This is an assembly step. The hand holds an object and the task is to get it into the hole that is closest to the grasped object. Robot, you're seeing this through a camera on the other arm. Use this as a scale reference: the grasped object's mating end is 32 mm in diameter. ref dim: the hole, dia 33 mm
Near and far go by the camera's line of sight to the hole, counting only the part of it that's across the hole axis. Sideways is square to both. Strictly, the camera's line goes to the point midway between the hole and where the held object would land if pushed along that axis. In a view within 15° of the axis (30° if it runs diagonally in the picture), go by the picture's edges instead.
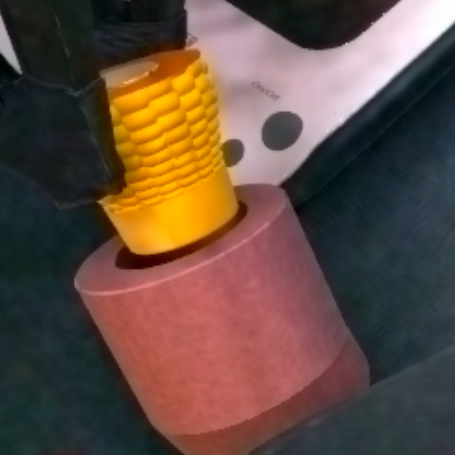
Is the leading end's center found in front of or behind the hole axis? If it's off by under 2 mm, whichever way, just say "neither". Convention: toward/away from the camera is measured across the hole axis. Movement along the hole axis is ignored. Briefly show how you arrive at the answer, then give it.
Leading end at (185, 228), hole at (182, 233)
Gap along the axis ≈ 3.1 mm
Pushed straight in, it lands at (191, 238)
Its miss has a component of 8.2 px toward the viewer
Scale that way ≈ 1.28 px/mm
Offset = 8.2 / 1.28 = 6.4 mm
Final answer: In front
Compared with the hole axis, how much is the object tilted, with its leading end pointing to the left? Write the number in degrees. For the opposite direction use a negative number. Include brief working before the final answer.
Leading end at (185, 228)
30 mm back along its center line: (133, 115)
If it were straight, that would be at (130, 116)
The difference has a component of 3.2 px to the right
At about 4.72 px/mm, that's 3.2 / 4.72 = 0.7 mm
Its tail end leans asin(0.7 / 30) = 1° that way, so its leading end points to the left
Final answer: 1
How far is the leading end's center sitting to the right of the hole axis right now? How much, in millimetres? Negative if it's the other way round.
1.2
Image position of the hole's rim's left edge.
(113, 264)
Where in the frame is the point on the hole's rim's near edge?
(192, 253)
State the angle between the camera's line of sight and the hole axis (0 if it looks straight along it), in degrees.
72
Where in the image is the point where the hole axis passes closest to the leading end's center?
(177, 223)
